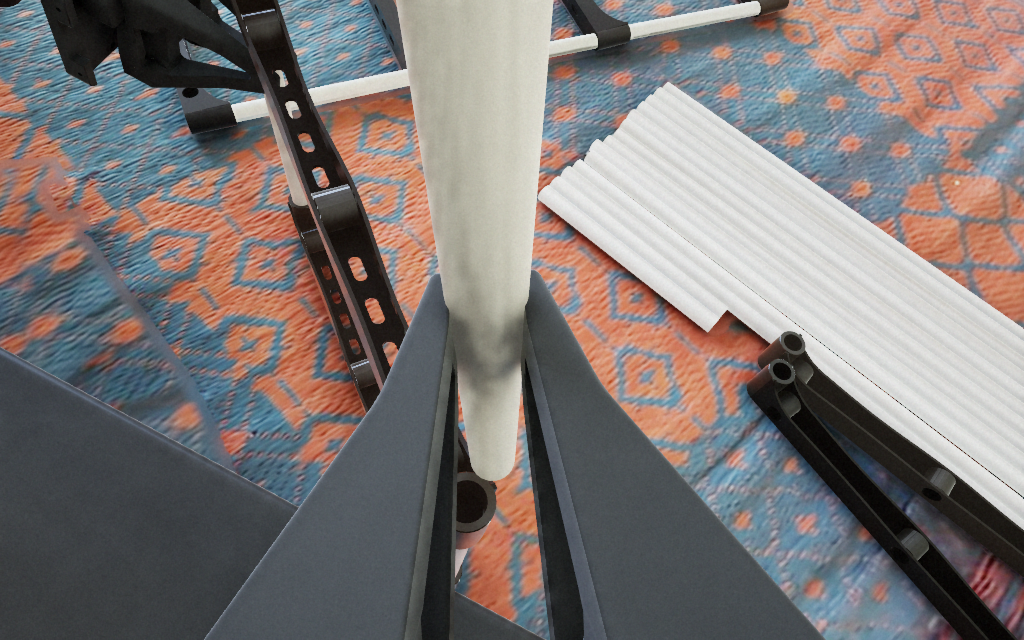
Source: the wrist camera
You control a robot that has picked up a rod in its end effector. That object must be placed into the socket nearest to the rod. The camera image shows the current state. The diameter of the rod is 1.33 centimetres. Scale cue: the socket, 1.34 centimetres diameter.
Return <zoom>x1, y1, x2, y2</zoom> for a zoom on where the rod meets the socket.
<zoom>420, 400, 600, 580</zoom>
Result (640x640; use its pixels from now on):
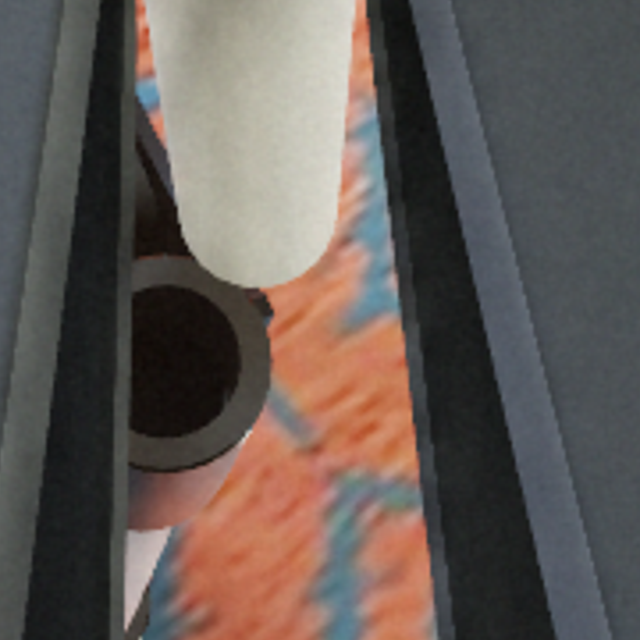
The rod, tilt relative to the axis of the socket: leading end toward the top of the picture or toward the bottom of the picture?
Up
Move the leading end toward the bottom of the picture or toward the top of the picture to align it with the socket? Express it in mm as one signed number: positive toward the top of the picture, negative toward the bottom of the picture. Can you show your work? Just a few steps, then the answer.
Leading end at (258, 208), socket at (165, 361)
Gap along the axis ≈ 20.0 mm
Pushed straight in, it lands at (237, 269)
Its miss has a component of 93.5 px toward the top of the picture
Scale that way ≈ 11.04 px/mm
Offset = 93.5 / 11.04 = 8.5 mm
So: -8.5
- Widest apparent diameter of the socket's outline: 153 px
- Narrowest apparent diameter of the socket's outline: 150 px
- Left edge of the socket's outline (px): (89, 359)
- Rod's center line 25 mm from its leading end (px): (254, 123)
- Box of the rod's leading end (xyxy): [179, 131, 336, 287]
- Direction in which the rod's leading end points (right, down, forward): [-0.02, 0.45, 0.89]
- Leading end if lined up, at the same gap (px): (180, 306)
